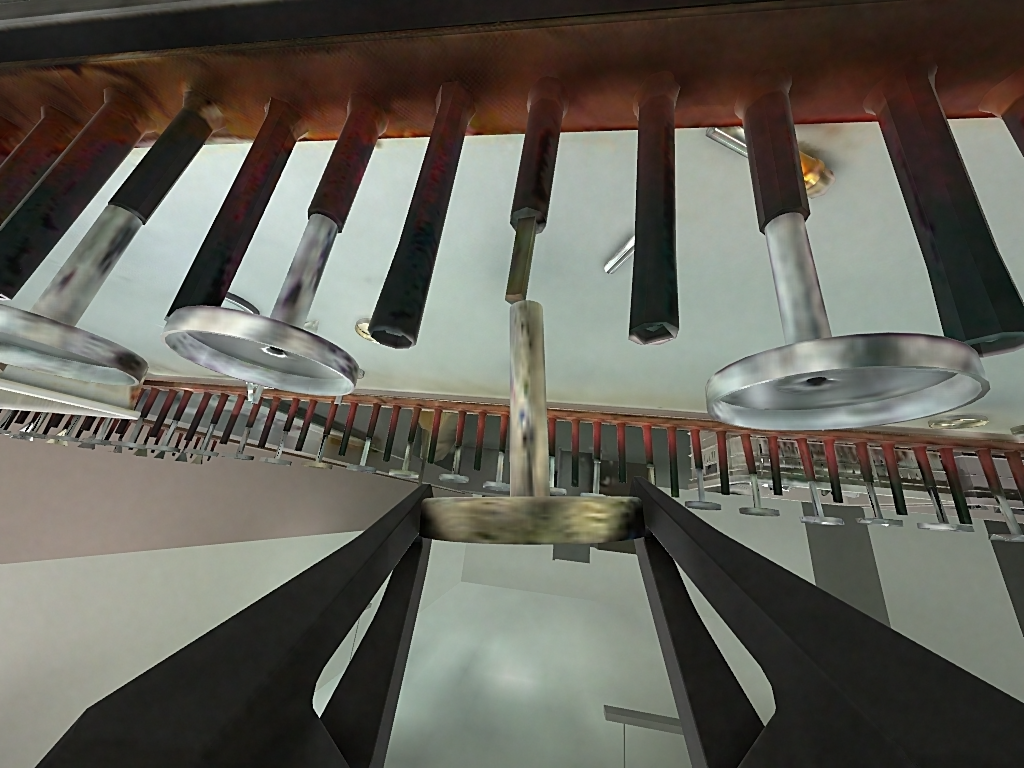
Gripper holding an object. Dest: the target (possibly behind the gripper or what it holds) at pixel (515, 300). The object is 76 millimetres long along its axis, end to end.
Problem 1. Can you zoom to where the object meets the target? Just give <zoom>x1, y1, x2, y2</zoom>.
<zoom>470, 250, 600, 380</zoom>
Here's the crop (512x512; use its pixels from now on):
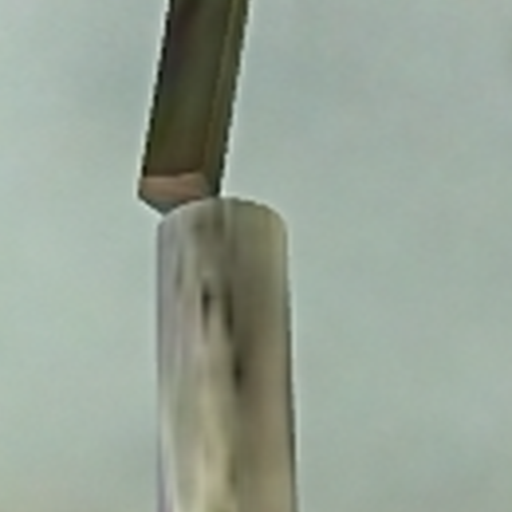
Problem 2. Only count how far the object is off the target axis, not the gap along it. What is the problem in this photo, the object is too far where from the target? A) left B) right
B
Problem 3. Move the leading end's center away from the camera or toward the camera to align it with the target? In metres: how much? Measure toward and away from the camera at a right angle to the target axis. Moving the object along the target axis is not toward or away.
Away, 0.0053 m
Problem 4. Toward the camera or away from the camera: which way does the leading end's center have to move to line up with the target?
Away
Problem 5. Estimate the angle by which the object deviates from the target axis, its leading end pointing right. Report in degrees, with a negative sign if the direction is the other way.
-6
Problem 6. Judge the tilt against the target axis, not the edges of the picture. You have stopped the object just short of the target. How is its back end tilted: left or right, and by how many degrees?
Right, 6°
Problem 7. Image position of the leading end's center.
x=221, y=234
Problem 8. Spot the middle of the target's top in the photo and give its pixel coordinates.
x=178, y=200
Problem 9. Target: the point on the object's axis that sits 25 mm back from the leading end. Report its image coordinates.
x=226, y=481
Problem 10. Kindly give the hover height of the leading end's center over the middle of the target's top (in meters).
0.0067 m
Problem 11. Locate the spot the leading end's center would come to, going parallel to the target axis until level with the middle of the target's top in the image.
x=227, y=174
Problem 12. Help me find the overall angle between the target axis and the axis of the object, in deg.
6 degrees
